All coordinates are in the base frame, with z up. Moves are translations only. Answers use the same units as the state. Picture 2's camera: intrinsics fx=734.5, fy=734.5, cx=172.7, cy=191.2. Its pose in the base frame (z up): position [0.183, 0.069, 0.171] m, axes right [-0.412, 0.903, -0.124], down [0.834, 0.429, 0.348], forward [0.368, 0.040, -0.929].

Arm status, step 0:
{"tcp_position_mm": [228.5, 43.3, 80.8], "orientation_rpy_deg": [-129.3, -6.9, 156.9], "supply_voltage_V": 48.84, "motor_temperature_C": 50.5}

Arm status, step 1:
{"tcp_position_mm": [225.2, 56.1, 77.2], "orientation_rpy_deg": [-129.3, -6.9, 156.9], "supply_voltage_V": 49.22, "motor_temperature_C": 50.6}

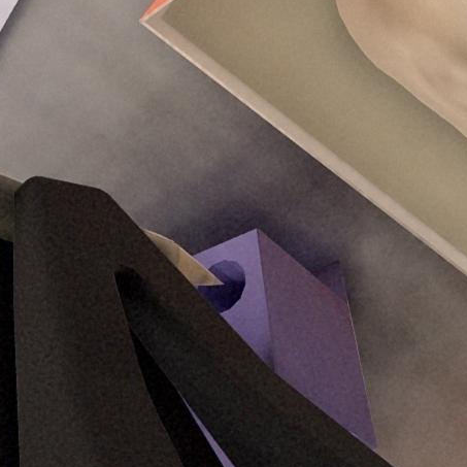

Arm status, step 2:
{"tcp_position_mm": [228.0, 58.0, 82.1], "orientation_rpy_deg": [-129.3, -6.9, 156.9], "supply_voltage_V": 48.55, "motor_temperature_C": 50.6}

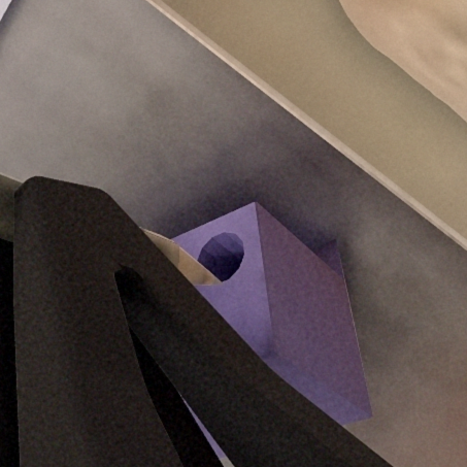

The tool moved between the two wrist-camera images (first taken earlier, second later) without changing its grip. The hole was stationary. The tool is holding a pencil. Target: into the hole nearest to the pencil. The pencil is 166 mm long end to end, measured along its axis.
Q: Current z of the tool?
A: 82.1
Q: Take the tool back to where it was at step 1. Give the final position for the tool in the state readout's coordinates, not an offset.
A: [225.2, 56.1, 77.2]
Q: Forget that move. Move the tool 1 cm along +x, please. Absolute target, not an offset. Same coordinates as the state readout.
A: [238.0, 58.0, 82.1]
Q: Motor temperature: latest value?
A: 50.6 C
